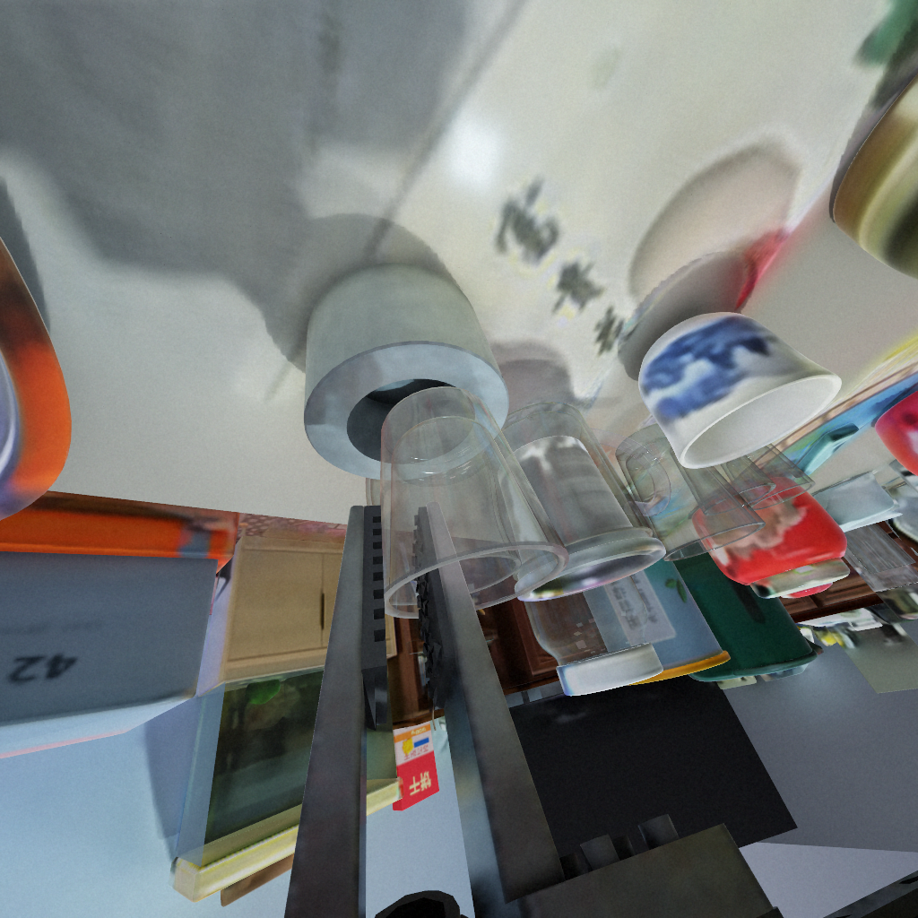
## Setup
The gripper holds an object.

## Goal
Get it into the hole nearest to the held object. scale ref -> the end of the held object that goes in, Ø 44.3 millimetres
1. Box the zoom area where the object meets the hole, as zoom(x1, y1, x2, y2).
zoom(260, 310, 600, 650)
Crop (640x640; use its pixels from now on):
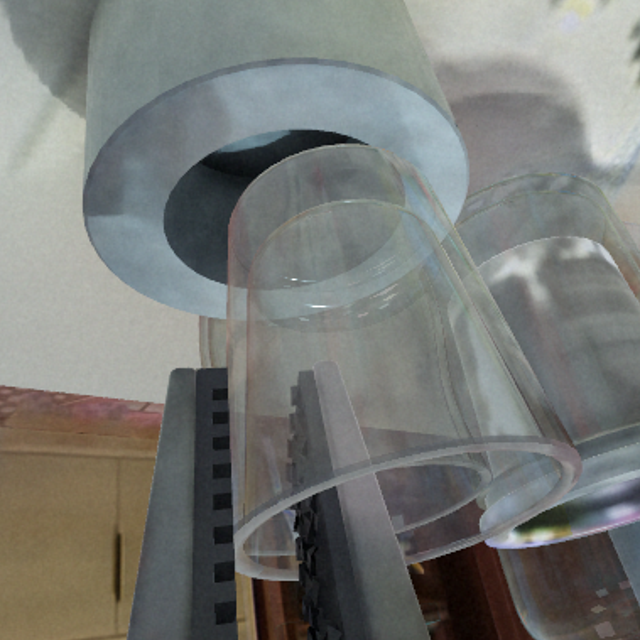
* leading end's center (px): (333, 221)
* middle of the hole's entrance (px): (289, 221)
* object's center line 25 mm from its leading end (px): (361, 333)
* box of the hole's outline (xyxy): [163, 129, 405, 289]
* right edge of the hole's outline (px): (405, 197)
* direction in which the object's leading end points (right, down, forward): [-0.22, -0.78, 0.59]
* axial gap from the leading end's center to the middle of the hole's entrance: 3 mm
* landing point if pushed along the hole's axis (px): (330, 208)
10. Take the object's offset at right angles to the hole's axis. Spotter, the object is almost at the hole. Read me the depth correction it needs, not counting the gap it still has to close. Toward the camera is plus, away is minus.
-1 mm
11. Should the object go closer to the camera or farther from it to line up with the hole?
Farther
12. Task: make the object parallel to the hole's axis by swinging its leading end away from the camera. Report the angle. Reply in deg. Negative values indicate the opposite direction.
-3
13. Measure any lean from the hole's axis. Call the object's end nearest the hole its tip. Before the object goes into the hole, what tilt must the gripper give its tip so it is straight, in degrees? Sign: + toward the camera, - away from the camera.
+3°
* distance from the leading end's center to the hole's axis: 8 mm
